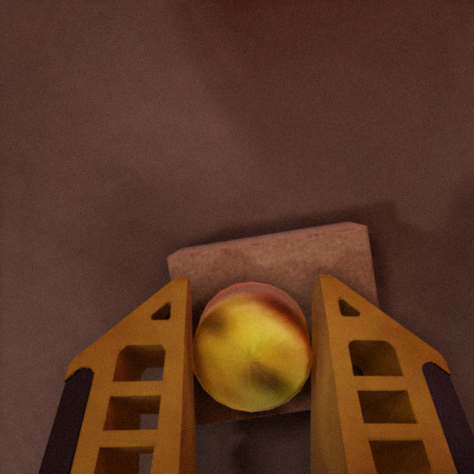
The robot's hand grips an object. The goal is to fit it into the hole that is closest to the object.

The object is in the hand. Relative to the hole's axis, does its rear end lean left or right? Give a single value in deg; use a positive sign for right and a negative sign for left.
-1
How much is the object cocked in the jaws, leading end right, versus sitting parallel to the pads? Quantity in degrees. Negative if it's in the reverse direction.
4
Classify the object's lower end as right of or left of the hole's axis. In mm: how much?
0.3 mm left
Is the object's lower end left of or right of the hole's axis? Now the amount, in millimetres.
0.3 mm left
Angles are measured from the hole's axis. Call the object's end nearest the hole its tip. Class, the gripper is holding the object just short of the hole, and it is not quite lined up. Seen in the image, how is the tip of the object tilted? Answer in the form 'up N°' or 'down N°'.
up 9°
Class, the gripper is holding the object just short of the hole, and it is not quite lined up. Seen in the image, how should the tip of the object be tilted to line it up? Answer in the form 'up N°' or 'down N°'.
down 9°
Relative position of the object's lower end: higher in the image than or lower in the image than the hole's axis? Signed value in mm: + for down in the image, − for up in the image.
-2.7
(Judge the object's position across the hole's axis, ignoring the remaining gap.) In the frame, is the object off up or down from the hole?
up
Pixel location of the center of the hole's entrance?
(253, 332)
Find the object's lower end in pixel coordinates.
(252, 333)
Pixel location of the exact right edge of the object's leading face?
(307, 334)
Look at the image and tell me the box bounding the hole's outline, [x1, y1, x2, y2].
[201, 280, 306, 383]
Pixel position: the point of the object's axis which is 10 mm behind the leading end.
(251, 349)
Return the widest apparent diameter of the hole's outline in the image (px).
105
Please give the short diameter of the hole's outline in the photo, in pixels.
101
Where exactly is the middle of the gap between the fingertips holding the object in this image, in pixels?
(253, 279)
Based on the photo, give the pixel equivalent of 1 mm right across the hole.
3.3
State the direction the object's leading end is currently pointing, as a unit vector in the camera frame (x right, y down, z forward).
[0.05, -0.23, 0.97]
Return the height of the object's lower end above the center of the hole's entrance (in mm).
10.4
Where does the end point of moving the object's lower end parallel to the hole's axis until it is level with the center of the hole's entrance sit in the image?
(252, 324)
